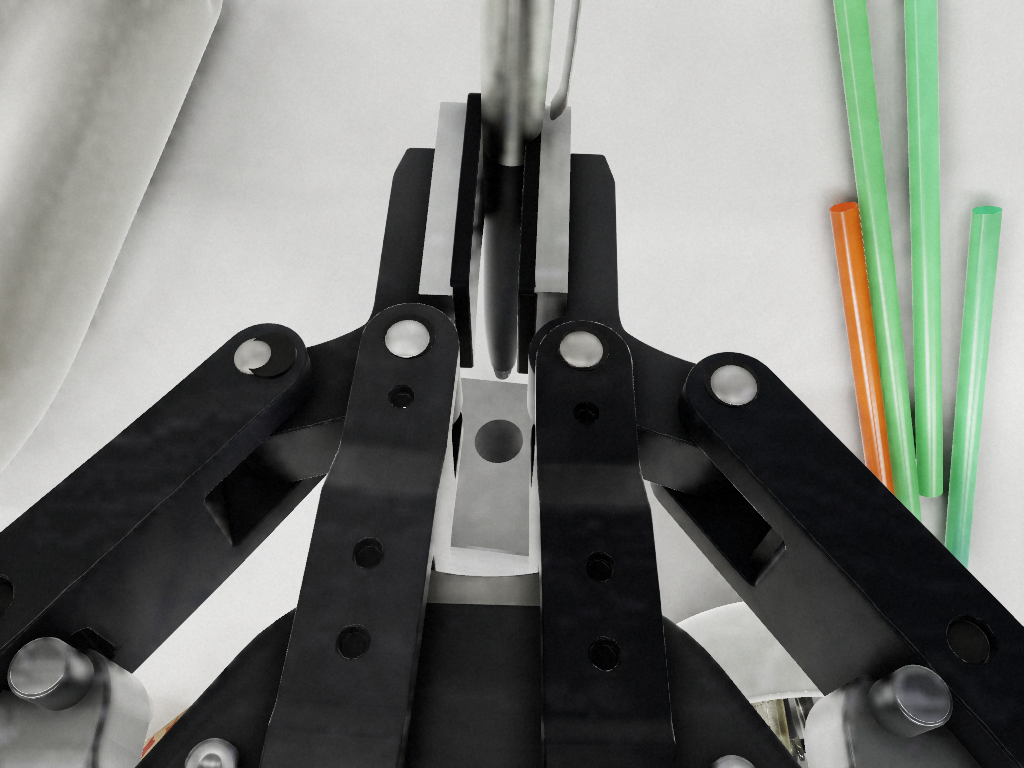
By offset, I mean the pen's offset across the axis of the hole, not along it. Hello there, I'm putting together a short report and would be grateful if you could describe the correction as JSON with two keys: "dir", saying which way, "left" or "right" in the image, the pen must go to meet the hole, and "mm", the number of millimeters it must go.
{"dir": "left", "mm": 3.6}
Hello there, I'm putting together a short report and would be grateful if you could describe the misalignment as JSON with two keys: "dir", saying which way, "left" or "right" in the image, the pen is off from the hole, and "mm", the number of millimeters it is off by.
{"dir": "right", "mm": 3.6}
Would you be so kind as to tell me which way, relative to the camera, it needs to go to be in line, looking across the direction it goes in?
Toward the camera
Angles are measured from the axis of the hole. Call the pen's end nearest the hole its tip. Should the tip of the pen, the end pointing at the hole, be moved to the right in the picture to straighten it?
Yes
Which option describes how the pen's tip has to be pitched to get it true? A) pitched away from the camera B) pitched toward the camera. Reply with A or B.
B
